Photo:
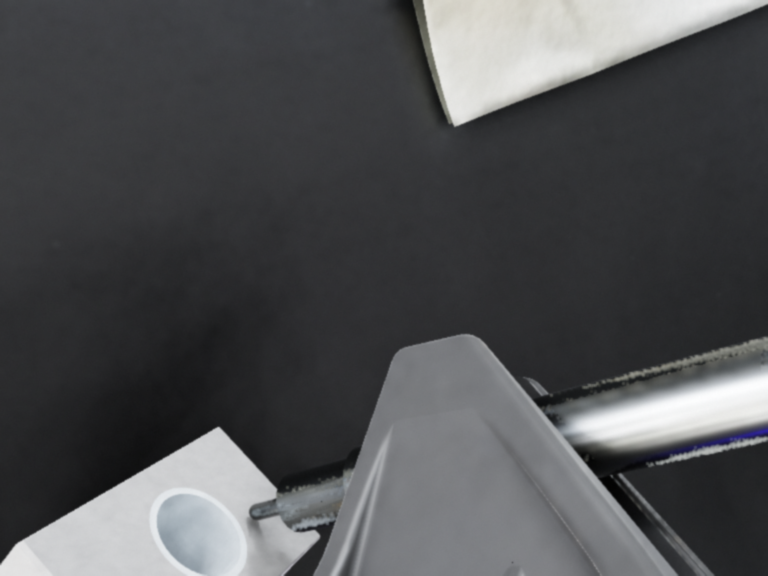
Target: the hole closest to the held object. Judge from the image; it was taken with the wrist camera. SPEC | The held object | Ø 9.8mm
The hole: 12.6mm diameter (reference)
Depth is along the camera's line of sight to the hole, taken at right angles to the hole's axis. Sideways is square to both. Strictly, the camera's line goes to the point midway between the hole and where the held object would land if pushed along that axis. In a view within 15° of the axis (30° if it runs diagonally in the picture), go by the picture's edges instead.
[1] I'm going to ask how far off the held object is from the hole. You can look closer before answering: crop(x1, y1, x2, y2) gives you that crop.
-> crop(60, 226, 410, 576)
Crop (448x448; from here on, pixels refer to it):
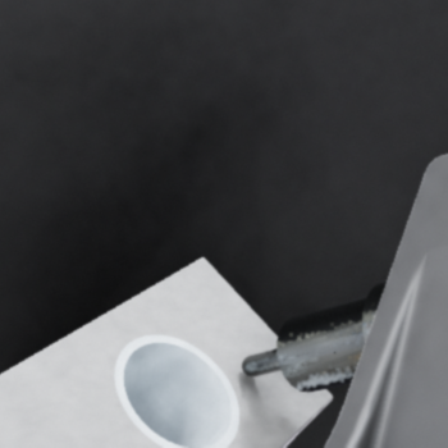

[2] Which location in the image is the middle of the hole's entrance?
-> (178, 393)

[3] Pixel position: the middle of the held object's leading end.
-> (245, 367)

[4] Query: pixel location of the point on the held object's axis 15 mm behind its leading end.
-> (344, 343)

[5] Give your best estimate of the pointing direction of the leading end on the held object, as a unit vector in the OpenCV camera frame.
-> [-0.76, 0.31, 0.58]

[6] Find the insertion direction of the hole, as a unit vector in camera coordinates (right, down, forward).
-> [-0.61, 0.69, 0.39]

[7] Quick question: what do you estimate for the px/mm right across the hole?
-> 9.8

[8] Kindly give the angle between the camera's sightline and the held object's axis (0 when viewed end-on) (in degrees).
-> 43°

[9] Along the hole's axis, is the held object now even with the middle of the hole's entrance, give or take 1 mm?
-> yes

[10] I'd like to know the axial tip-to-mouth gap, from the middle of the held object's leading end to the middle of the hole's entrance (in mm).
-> 1 mm

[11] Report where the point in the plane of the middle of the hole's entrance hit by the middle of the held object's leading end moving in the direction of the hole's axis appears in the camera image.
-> (241, 371)

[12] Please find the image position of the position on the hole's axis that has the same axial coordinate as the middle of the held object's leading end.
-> (183, 389)

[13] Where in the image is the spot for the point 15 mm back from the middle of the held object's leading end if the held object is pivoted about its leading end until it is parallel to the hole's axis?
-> (324, 281)

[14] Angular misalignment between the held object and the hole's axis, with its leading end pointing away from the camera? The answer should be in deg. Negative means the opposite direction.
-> 15

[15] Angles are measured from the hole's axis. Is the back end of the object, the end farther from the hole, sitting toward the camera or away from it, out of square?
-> Toward the camera

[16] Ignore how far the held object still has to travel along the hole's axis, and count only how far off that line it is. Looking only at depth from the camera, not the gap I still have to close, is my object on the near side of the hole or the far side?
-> It's on the far side.

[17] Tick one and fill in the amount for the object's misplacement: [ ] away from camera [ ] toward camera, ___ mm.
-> Away from camera, 9 mm

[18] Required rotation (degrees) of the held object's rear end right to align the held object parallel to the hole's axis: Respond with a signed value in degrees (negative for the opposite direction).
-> -22

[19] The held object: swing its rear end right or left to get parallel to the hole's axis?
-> left
